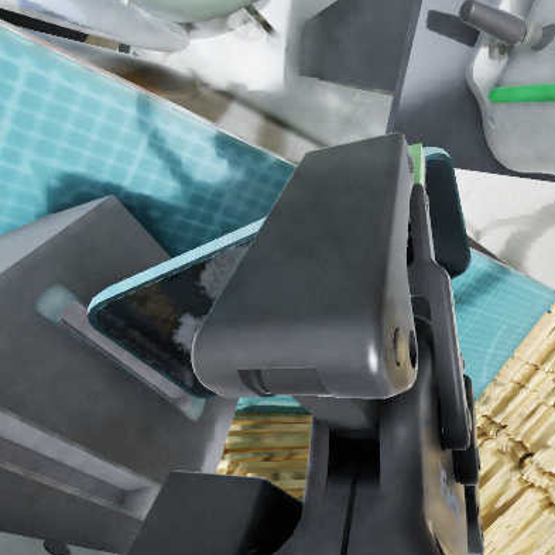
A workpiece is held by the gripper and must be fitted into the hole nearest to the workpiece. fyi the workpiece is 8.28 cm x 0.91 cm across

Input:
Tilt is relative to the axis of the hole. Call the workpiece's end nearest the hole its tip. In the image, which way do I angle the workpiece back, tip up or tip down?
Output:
Tip up
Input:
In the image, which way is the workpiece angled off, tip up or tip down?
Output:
Tip down
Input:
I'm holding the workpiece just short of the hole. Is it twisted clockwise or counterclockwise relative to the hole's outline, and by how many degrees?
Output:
Counterclockwise, 2 degrees.
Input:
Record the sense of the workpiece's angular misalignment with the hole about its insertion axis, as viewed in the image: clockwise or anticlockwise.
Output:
anticlockwise
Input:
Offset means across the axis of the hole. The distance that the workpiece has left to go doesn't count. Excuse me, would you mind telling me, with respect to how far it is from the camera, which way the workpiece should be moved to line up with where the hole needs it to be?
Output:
Farther from the camera
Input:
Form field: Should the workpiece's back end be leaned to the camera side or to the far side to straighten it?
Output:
The back end should be leaned 9° to the camera side.
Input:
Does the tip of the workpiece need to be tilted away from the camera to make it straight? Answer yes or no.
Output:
yes
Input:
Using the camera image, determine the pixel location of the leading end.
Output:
[149, 359]
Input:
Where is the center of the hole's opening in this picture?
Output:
[137, 363]
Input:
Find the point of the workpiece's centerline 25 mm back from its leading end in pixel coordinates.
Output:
[200, 334]
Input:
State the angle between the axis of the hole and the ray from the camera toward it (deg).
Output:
43
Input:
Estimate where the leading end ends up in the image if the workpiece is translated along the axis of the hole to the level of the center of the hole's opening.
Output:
[129, 364]
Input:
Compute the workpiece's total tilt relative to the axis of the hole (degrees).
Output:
14
